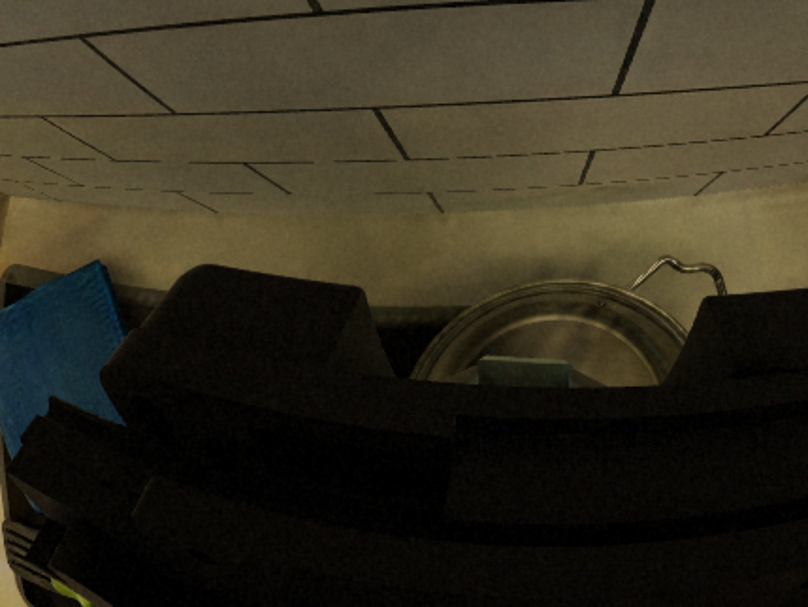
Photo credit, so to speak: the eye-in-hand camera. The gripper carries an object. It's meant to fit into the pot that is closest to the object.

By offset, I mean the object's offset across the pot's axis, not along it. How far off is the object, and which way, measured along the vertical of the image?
13.5 mm toward the top
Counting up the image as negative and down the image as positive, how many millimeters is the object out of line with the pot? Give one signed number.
-13.5 mm
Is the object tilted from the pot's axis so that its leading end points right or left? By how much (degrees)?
Can't tell exactly from this view: probably between 9 degrees left and 20 degrees right. A closer look or another angle would help.
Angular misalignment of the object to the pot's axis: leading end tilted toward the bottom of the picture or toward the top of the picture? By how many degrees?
Unclear from this view: probably between 13 degrees up and 16 degrees down. I'd look again from closer, or from another side.
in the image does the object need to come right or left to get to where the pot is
right
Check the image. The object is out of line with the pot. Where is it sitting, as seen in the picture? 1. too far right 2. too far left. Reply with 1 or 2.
2
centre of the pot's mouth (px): (563, 433)
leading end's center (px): (523, 395)
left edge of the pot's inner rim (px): (405, 429)
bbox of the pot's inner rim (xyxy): [406, 284, 715, 568]
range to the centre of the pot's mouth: 18.3 cm
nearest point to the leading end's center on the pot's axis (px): (565, 438)
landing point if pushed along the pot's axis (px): (523, 393)
